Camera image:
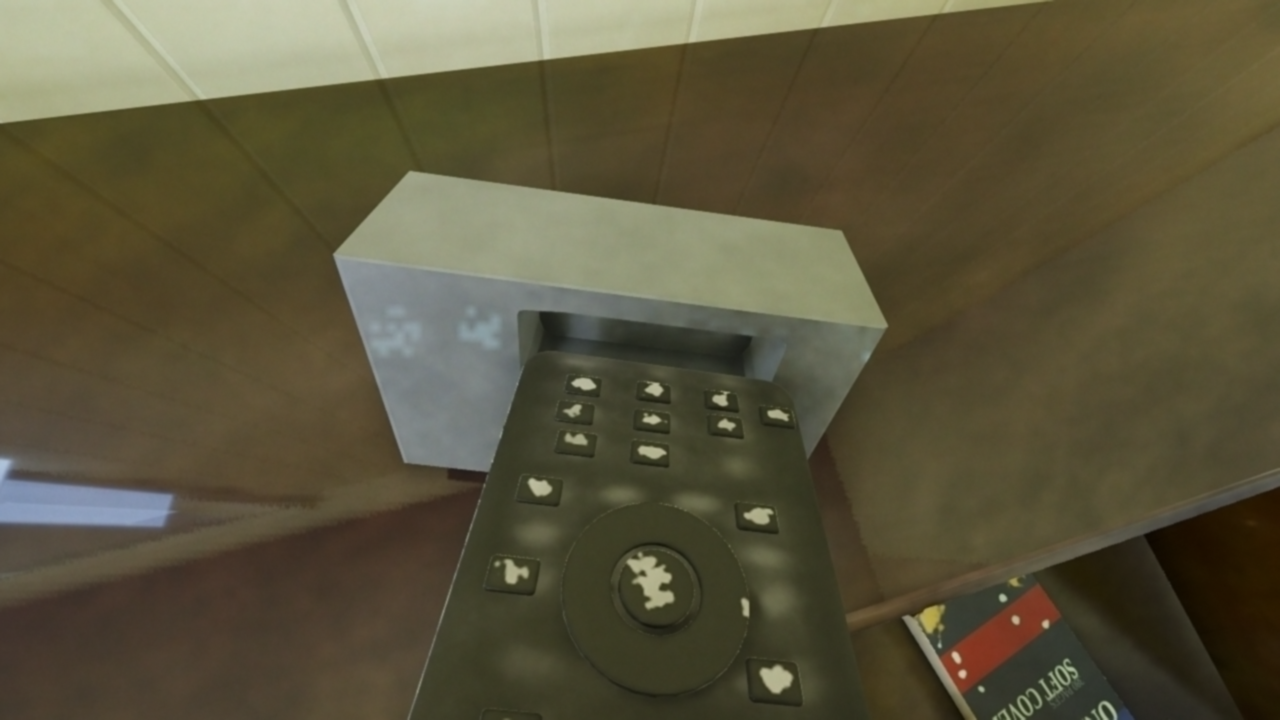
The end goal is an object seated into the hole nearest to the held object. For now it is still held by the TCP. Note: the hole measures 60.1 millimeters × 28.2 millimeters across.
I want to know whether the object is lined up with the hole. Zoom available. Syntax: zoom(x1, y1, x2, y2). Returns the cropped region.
zoom(370, 120, 970, 720)
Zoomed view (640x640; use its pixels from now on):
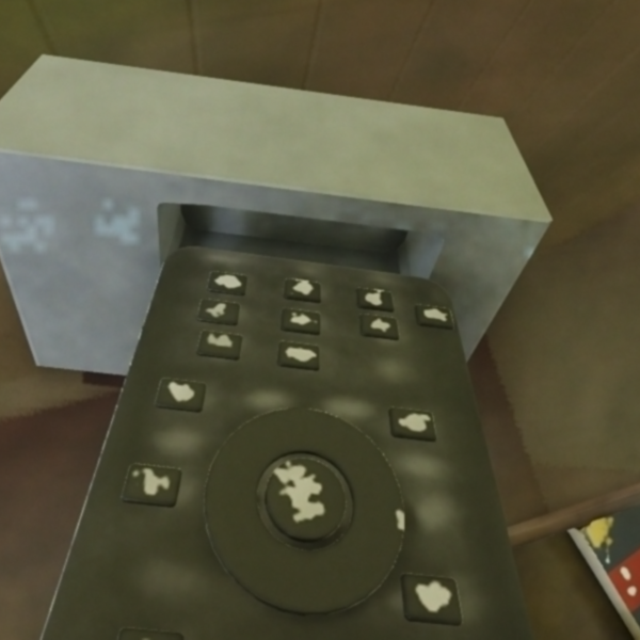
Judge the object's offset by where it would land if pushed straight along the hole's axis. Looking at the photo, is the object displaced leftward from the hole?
No
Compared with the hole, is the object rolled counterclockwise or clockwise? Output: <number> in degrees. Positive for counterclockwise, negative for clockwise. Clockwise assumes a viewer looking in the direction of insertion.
-1
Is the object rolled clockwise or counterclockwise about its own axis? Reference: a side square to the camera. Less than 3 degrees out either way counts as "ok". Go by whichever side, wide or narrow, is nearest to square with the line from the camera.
Clockwise
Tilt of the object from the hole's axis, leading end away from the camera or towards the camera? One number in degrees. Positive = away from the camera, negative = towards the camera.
1
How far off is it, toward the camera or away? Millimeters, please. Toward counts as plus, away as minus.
-2.4 mm
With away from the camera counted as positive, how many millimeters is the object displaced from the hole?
2.4 mm
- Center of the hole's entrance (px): (294, 265)
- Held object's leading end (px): (302, 298)
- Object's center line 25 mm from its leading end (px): (297, 398)
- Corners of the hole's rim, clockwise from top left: (156, 198), (447, 235), (409, 321), (161, 292)
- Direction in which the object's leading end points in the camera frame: [0.05, -0.67, 0.74]
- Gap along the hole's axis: 7.4 mm
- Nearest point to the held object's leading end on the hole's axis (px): (293, 290)
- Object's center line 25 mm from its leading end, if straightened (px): (298, 400)
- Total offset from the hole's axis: 3.1 mm
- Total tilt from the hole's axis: 1 degree
